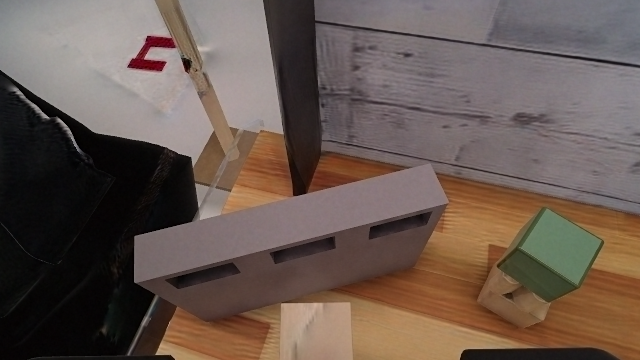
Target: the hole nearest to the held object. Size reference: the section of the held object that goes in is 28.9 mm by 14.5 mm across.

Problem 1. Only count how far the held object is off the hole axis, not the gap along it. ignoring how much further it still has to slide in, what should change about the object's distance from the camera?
make it farther
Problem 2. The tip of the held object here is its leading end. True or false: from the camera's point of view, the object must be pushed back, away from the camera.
True
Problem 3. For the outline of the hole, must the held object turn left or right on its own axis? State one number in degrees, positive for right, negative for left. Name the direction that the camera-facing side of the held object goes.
-2
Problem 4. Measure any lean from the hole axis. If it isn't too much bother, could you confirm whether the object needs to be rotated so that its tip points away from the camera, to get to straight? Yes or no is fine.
Yes
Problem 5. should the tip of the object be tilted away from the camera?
yes
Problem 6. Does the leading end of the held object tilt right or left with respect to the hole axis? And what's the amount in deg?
13° right
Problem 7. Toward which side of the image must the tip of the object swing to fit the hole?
Left
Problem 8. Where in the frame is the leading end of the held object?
[316, 304]
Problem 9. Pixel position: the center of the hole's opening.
[304, 250]
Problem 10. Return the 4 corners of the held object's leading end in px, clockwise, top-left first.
[280, 302], [350, 301], [348, 306], [284, 307]
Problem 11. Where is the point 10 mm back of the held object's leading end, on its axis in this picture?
[316, 329]
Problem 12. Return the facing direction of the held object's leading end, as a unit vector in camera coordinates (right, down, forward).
[-0.01, -0.89, 0.45]
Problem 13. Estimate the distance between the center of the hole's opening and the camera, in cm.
17.8 cm
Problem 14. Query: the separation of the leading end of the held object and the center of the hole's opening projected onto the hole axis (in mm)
26
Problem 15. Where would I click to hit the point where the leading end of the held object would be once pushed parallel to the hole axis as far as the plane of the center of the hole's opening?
[302, 247]
